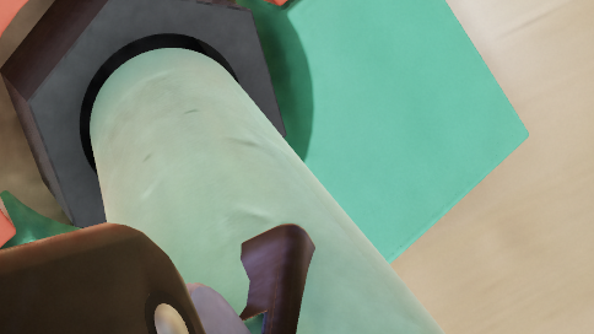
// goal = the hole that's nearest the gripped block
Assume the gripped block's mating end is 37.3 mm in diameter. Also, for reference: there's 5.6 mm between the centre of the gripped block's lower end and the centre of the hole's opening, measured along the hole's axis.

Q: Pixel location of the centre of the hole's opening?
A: (163, 119)
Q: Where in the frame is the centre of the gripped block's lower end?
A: (168, 125)
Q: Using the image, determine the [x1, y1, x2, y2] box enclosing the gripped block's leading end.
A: [89, 46, 246, 200]
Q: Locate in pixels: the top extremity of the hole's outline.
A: (164, 33)
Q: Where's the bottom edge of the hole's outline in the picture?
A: (163, 201)
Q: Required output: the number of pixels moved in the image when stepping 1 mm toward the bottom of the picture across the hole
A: 4.1
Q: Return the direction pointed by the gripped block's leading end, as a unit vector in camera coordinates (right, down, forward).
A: [-0.10, -0.31, 0.94]
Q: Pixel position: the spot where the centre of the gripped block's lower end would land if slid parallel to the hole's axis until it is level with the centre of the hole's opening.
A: (161, 119)
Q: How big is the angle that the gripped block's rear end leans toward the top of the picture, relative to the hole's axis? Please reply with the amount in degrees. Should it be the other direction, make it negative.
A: 0
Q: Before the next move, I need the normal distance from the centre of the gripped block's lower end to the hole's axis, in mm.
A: 0.6
